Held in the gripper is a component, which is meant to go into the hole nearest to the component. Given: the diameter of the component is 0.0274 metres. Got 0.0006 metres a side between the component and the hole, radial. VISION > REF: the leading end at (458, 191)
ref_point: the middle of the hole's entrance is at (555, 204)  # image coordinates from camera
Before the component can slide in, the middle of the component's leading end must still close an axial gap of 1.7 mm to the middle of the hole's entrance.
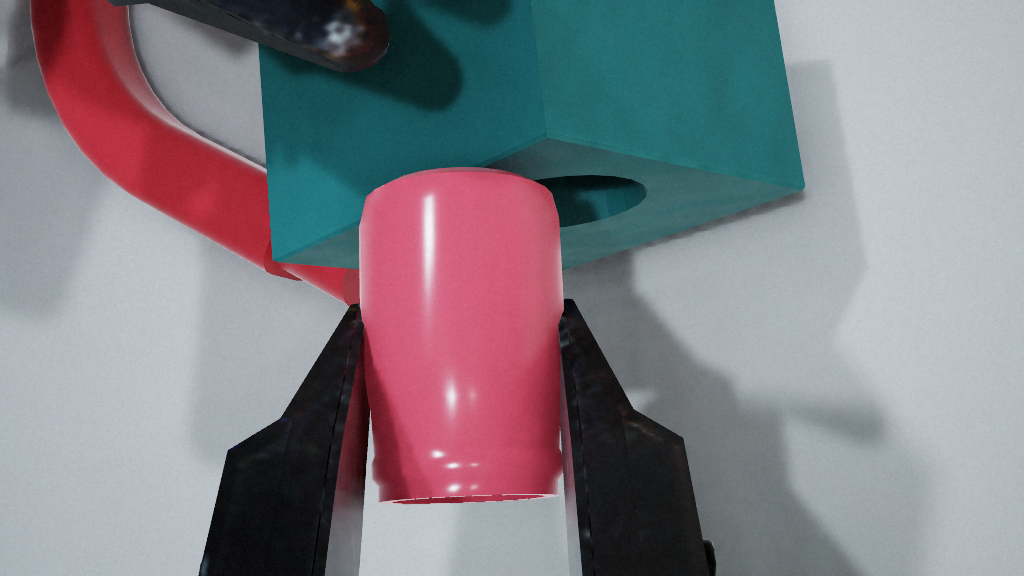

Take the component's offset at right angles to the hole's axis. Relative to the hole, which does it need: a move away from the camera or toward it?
away
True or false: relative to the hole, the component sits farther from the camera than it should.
False
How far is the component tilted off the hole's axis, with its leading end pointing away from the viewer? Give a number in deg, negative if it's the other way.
1.1
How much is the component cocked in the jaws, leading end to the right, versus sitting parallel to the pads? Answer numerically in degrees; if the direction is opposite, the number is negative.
-1.1
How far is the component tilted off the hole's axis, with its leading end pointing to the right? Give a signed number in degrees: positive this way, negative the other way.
3.7
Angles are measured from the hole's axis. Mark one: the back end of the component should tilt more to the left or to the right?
right
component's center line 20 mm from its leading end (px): (463, 333)
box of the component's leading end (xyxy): [364, 160, 551, 218]
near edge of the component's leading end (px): (450, 160)
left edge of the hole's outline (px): (462, 215)
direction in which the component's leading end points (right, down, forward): [-0.04, -0.97, 0.22]
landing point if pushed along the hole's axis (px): (457, 180)
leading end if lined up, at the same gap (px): (556, 215)
